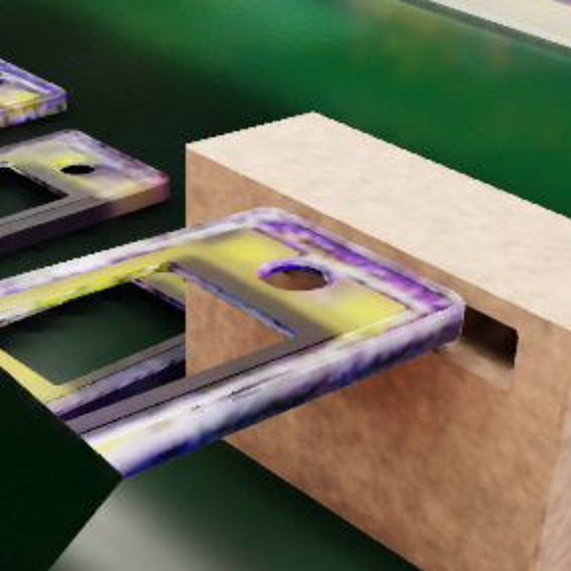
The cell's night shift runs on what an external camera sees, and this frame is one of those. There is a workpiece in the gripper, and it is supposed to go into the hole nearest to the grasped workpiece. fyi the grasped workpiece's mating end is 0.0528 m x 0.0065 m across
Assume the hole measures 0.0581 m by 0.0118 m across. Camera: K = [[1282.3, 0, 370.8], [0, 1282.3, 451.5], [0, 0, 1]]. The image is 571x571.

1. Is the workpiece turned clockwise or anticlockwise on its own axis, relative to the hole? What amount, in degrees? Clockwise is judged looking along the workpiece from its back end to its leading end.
anticlockwise, 1°
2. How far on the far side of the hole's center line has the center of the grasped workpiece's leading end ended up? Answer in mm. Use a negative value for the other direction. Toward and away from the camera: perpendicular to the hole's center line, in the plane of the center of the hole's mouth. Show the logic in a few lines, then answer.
Leading end at (367, 264), hole at (390, 298)
Gap along the axis ≈ 1.6 mm
Pushed straight in, it lands at (373, 262)
Its miss has a component of 3.0 px further from the camera
Scale that way ≈ 3.72 px/mm
Offset = 3.0 / 3.72 = 0.8 mm
So: 0.8
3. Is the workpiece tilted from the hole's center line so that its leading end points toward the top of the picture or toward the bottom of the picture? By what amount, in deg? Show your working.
Leading end at (367, 264)
50 mm back along its center line: (137, 342)
If it were straight, that would be at (142, 348)
The difference has a component of 7.3 px toward the top of the picture
At about 6.48 px/mm, that's 7.3 / 6.48 = 1.1 mm
Its back end leans asin(1.1 / 50) = 1° that way, so its leading end points toward the bottom of the picture
So: down, 1°
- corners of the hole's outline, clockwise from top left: (283, 215), (519, 331), (509, 391), (280, 271)
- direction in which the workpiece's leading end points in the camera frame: [0.72, -0.33, 0.61]
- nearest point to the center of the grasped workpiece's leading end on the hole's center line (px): (384, 301)
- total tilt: 2°
